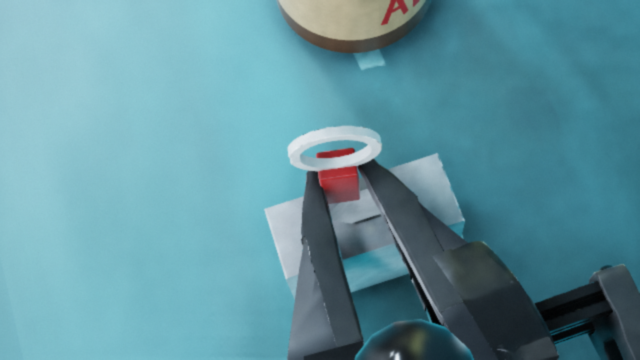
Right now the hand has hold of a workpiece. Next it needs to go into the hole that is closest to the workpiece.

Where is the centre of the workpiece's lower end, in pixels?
(341, 189)
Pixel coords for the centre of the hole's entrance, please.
(367, 204)
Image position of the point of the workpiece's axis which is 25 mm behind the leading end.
(337, 166)
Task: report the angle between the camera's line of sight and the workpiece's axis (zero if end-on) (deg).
19
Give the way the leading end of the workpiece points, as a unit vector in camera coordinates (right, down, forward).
[0.07, 0.33, 0.94]
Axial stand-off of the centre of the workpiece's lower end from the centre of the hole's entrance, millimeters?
2.8 mm
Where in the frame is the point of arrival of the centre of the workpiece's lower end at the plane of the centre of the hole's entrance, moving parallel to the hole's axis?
(341, 191)
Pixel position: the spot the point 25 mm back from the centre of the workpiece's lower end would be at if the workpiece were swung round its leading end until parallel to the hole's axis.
(337, 165)
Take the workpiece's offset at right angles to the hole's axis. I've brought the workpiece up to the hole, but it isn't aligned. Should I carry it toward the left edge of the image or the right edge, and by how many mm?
The right edge, 9.4 mm
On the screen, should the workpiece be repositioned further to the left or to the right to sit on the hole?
It should be repositioned further to the right.
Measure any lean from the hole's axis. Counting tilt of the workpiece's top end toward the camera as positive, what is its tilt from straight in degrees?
2°
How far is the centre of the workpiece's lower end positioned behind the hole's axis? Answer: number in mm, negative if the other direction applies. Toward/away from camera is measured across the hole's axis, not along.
6.3
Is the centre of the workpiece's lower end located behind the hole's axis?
yes
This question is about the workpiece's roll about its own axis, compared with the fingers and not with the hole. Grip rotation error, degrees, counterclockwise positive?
-12°
